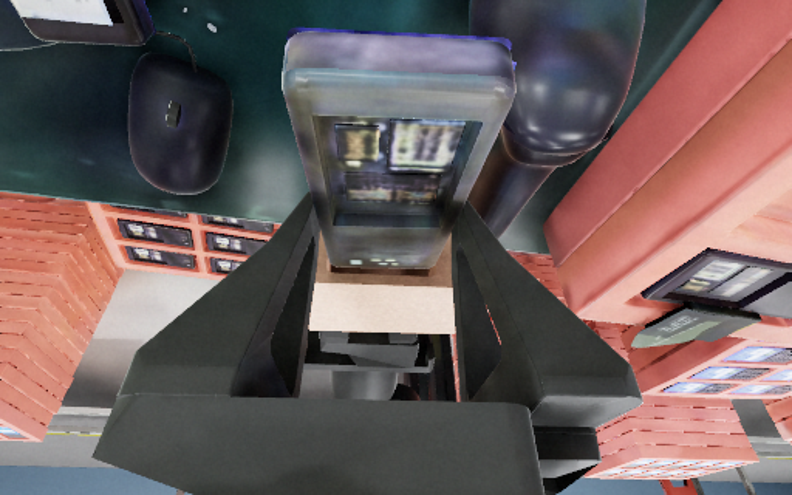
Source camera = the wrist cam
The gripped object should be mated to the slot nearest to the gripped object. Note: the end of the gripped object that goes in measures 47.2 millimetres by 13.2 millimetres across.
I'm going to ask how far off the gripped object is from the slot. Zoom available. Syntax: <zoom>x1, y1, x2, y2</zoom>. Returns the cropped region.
<zoom>220, 0, 680, 460</zoom>
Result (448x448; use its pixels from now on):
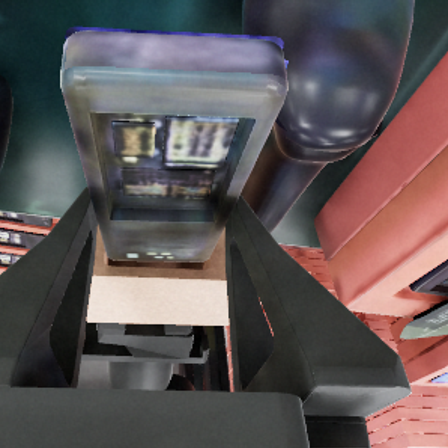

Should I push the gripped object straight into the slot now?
Not yet. Swing the gripped object's tail end 17° farther from the camera, pivoting on its leading end. Then slide it straight in.

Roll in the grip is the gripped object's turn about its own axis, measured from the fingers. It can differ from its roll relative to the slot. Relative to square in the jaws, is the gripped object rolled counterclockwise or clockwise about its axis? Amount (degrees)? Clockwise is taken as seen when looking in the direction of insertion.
Counterclockwise, 1°
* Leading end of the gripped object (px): [158, 249]
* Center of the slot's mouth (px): [157, 254]
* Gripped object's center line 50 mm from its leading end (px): [163, 200]
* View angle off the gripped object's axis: 20°
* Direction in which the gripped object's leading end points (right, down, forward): [-0.06, 0.36, 0.93]
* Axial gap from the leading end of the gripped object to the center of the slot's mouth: 3 mm
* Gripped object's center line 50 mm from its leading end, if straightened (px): [168, 166]
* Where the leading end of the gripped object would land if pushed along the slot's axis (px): [158, 254]
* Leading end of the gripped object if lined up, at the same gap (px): [158, 249]
